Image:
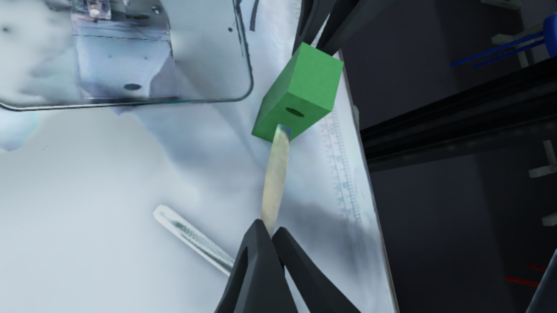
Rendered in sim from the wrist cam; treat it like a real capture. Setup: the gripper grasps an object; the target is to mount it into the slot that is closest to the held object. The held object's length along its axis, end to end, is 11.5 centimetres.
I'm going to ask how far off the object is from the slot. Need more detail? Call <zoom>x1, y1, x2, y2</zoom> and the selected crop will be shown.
<zoom>210, 90, 330, 210</zoom>
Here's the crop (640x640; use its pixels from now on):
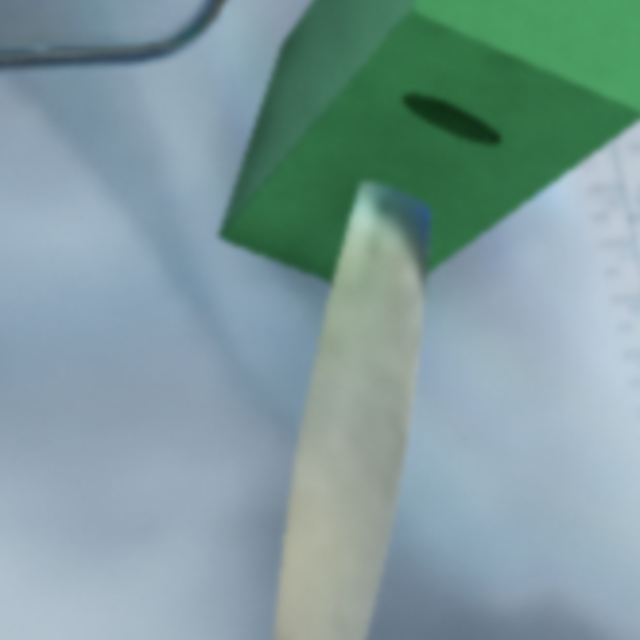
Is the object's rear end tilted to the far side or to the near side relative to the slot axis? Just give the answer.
Near side
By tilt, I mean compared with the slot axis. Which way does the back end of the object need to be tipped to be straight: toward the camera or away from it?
The back end needs to be tipped away from the camera.
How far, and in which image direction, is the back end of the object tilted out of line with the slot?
5° to the right
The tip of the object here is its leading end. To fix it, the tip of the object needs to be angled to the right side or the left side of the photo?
It needs to be angled to the right side.
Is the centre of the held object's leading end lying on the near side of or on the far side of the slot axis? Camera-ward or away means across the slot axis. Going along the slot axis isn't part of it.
Far side
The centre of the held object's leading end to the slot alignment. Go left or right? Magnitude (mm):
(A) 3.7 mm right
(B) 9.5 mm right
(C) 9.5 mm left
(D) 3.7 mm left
A
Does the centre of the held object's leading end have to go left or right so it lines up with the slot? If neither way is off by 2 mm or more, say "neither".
Right
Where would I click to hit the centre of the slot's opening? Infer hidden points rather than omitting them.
[451, 119]
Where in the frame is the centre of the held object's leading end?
[396, 199]
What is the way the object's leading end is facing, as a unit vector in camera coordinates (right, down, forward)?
[0.15, -0.85, 0.50]
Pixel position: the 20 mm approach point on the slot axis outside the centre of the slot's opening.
[409, 268]
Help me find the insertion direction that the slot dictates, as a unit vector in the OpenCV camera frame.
[0.26, -0.91, 0.31]
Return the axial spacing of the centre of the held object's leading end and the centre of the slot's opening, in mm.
10.1
